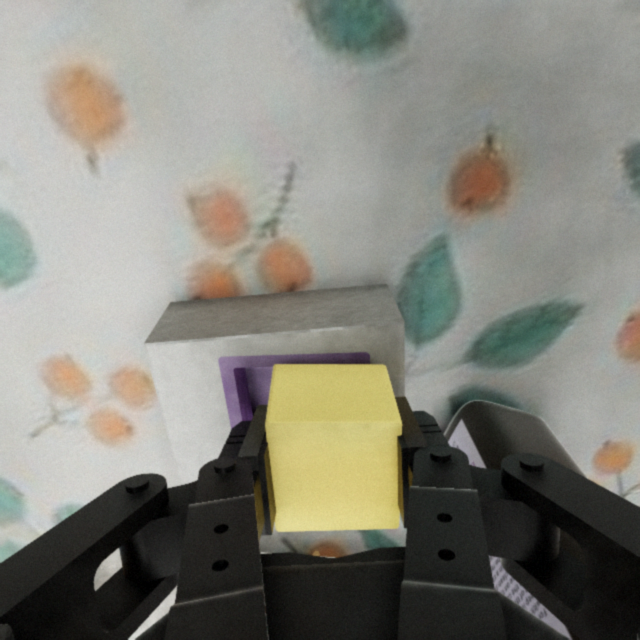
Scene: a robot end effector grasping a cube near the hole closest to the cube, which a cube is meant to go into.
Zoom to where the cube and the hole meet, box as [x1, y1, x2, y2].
[180, 290, 470, 580]
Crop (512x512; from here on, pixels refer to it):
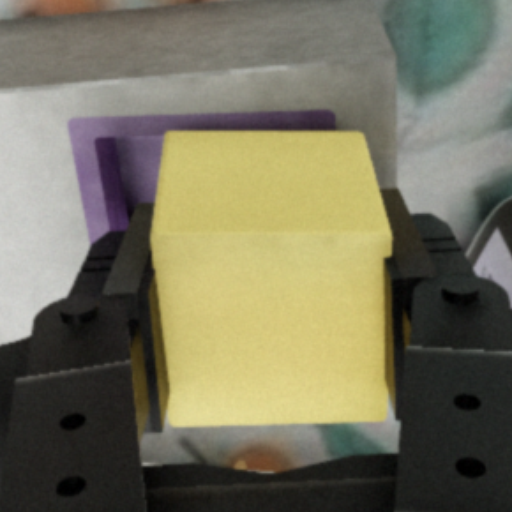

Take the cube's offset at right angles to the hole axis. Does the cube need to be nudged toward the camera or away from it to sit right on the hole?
Away from it

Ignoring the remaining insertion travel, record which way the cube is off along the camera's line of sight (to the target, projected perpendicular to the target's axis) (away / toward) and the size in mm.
Toward, 3.4 mm

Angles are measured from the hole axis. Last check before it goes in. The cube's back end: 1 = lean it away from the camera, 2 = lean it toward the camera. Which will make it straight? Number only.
1

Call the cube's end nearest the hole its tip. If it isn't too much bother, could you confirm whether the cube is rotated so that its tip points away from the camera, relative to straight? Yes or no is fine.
Yes

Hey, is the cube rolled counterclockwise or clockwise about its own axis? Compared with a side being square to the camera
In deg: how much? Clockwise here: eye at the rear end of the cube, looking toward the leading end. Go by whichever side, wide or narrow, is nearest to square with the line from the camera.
counterclockwise, 1.0 deg
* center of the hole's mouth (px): (214, 223)
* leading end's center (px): (269, 216)
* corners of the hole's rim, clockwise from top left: (93, 139), (313, 120), (322, 300), (125, 317)
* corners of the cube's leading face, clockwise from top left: (164, 129), (364, 119), (366, 296), (182, 305)
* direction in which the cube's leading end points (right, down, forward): [0.00, -0.35, 0.94]
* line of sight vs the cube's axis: 31.3 deg
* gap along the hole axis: 3.3 mm
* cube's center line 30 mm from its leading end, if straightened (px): (280, 329)
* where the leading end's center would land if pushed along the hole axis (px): (268, 206)
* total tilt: 4.7 deg
